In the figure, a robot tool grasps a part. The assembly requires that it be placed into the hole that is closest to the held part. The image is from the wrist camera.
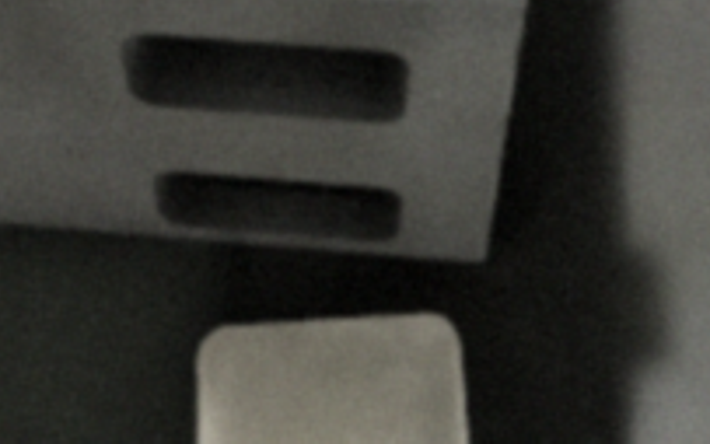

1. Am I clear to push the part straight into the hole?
No. Tilt the part's tail end 9° left and 9° towards the camera, pivoting on its leading end. Twist it 5° clockwise, as seen from its tail end. Shift the part 6.6 mm left and 3.4 mm away from the camera. Then push it straight in.
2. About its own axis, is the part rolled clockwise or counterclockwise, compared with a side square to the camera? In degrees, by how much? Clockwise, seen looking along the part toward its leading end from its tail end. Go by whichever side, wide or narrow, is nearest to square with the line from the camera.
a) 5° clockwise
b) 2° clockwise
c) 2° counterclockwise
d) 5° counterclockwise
d
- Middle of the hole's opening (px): (277, 207)
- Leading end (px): (329, 326)
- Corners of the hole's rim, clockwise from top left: (148, 169), (403, 189), (400, 244), (161, 224)
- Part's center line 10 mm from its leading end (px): (335, 434)
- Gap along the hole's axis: 13.1 mm
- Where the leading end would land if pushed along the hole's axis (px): (340, 201)
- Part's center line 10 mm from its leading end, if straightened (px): (320, 430)
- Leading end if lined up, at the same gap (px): (263, 330)
